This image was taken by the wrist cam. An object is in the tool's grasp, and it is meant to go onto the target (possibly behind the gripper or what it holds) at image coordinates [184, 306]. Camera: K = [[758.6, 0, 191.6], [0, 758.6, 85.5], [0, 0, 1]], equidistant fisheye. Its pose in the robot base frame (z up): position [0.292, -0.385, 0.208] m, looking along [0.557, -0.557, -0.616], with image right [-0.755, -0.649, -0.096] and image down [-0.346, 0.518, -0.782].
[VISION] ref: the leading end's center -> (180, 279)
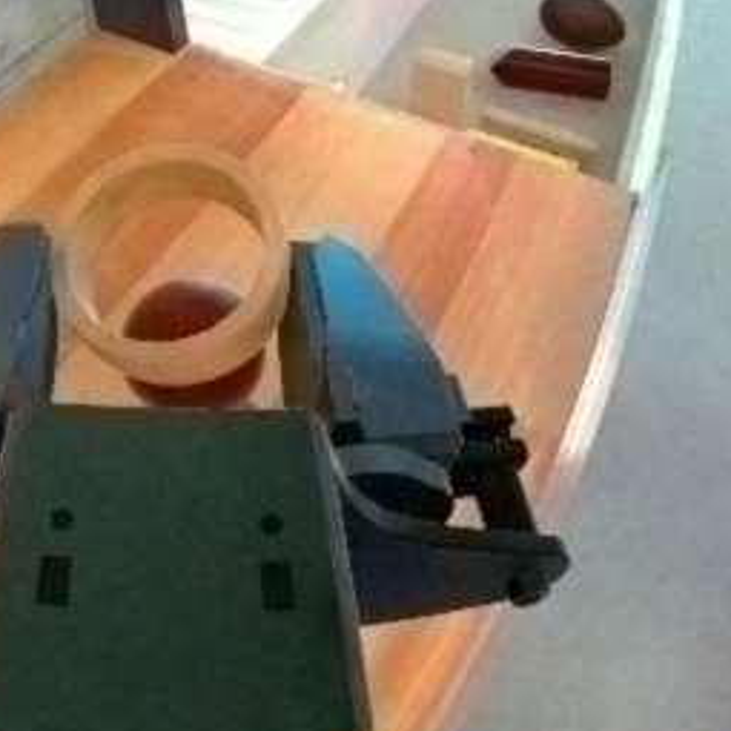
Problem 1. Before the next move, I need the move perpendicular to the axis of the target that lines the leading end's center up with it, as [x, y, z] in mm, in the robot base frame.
[0.7, -0.3, 0.0]
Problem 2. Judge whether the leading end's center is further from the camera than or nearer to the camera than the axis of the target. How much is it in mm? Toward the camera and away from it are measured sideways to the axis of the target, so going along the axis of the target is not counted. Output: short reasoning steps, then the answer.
Leading end at (180, 279), target at (184, 306)
Gap along the axis ≈ 9.8 mm
Pushed straight on, it lands at (186, 309)
Its miss has a component of 3.0 px nearer to the camera
Scale that way ≈ 4.14 px/mm
Offset = 3.0 / 4.14 = 0.7 mm
=> Nearer, 0.7 mm
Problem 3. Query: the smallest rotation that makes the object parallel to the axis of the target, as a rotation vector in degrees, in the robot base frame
[15, 6, 0]
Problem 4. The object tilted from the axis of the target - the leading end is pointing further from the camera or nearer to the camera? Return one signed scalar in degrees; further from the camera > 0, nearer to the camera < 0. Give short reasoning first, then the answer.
If it were straight, the object would be seen about 38° from end-on
It's seen about 25° from end-on
Its rear end leans 38 - 25 = 13° nearer to the camera, so its leading end points further from the camera
=> 13
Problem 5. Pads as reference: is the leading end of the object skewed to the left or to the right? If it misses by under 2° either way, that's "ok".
Right
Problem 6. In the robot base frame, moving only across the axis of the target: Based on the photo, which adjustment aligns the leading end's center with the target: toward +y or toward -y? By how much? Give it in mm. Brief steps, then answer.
Move to the right ≈ -0.2 mm, along [-0.65, -0.76, 0.00]
Move further from the camera ≈ 0.7 mm, along [0.76, -0.65, 0.00]
y: -0.2 × -0.76 + 0.7 × -0.65 = -0.3 mm
=> -y, 0.3 mm
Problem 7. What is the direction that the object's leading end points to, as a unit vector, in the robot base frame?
[0.10, -0.26, -0.96]
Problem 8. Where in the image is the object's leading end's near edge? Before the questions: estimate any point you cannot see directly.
(203, 383)
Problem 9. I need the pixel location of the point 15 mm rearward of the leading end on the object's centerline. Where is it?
(163, 246)
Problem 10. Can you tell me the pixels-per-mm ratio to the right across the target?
5.1
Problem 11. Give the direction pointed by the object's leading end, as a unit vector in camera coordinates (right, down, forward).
[0.18, 0.58, 0.79]
